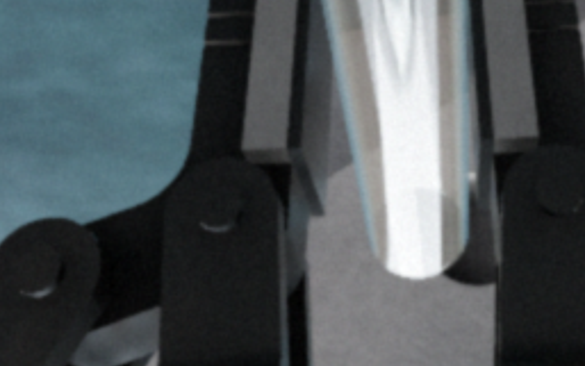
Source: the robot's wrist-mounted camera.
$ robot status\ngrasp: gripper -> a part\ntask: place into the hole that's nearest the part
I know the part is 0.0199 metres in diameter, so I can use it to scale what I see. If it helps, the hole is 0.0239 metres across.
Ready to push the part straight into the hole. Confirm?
No. Swing the part's rear end 4° to the left and 7° nearer to the camera, pivoting on its leading end. Shift the part 11.9 mm to the right. Then guide it straight in.
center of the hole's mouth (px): (477, 227)
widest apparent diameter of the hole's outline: 115 px
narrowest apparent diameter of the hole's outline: 112 px
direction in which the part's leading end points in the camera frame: [0.02, 0.61, 0.79]
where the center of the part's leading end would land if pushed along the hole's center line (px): (422, 242)
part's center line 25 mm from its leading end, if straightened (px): (406, 188)
